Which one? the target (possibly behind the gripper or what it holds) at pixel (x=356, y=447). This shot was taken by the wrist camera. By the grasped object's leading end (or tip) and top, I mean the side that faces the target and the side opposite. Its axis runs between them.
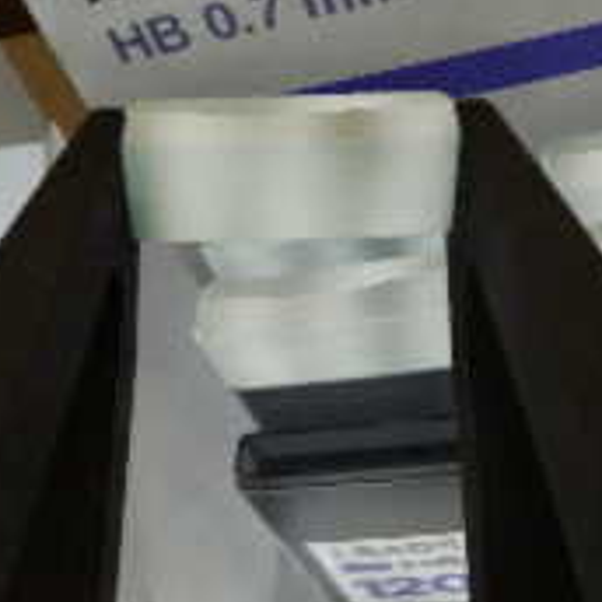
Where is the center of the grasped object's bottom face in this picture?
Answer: [291, 215]

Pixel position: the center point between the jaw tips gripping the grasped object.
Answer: [290, 144]

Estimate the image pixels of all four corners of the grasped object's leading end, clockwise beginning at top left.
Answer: [137, 194], [445, 185], [456, 236], [128, 245]

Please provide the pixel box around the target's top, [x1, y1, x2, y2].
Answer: [234, 410, 484, 479]

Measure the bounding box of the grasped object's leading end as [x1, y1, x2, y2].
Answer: [128, 185, 456, 245]

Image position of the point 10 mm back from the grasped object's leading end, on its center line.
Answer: [289, 132]

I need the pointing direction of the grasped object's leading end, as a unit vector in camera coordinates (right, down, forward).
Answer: [0.09, 0.86, 0.50]

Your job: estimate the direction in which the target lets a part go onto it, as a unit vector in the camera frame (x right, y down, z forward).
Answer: [0.37, 0.72, 0.59]

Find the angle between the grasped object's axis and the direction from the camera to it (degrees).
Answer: 51

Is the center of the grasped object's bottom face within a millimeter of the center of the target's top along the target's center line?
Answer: no

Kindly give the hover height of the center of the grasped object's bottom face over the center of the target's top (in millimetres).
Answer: 32.6

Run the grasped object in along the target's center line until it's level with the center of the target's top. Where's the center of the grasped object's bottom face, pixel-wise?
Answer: [366, 379]

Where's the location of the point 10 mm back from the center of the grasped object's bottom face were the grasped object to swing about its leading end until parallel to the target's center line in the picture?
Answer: [261, 149]

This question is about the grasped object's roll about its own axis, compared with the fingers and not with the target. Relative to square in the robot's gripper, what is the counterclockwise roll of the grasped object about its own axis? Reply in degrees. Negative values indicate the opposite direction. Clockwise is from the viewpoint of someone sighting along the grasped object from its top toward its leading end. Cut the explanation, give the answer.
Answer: 0

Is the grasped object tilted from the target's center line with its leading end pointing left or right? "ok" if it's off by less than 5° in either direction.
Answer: left

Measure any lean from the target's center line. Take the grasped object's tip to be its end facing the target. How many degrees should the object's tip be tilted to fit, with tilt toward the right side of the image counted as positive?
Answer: 18°

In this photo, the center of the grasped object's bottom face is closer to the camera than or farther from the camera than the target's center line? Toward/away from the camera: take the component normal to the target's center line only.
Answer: farther

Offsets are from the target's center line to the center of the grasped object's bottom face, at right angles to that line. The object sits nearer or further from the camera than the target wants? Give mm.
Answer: Further, 8.3 mm.

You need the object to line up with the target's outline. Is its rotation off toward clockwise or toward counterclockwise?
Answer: It's off toward counterclockwise.

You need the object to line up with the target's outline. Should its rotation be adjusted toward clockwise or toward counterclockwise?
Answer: It should be adjusted toward clockwise.
